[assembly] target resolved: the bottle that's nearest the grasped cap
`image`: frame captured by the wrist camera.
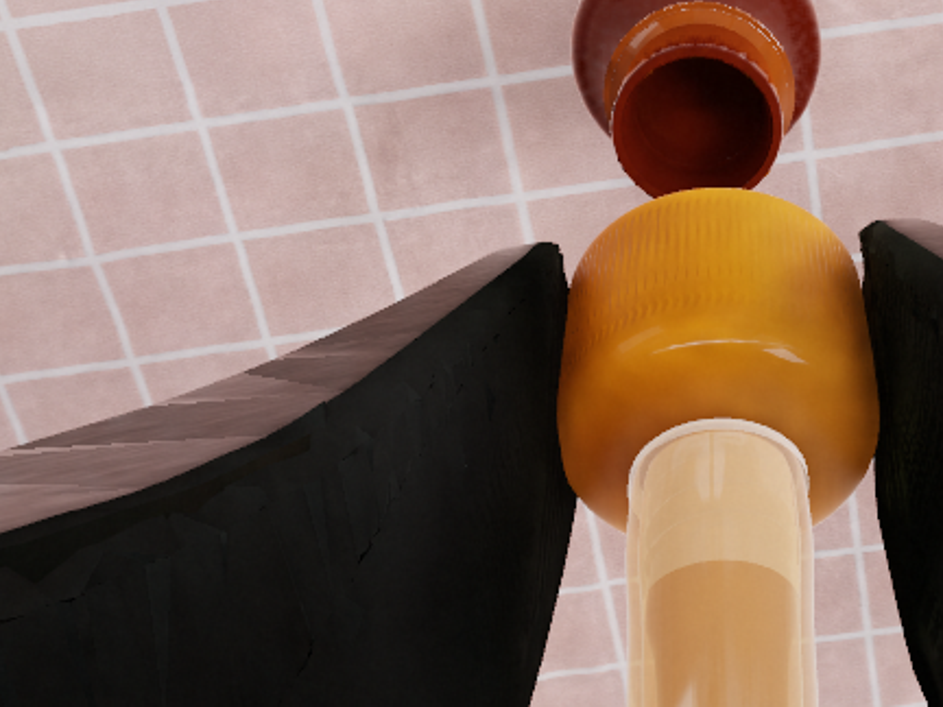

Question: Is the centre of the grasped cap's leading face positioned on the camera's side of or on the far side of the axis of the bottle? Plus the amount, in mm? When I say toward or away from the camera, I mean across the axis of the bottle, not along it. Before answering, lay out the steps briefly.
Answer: Leading end at (715, 304), bottle at (697, 130)
Gap along the axis ≈ 30.0 mm
Pushed straight on, it lands at (710, 198)
Its miss has a component of 68.7 px away from the camera
Scale that way ≈ 6.52 px/mm
Offset = 68.7 / 6.52 = 10.5 mm
Answer: Far side, 10.5 mm

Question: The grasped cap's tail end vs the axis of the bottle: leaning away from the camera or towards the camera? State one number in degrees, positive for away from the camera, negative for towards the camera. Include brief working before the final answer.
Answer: Leading end at (715, 304)
30 mm back along its center line: (727, 571)
If it were straight, that would be at (724, 506)
The difference has a component of 73.0 px away from the camera
At about 10.71 px/mm, that's 73.0 / 10.71 = 6.8 mm
Its tail end leans asin(6.8 / 30) = 13° that way, so its leading end points towards the camera
Answer: 13

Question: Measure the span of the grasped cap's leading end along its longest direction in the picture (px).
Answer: 290 px

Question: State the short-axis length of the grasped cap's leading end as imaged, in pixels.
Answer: 221 px

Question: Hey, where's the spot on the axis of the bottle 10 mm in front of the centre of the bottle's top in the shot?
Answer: (697, 153)
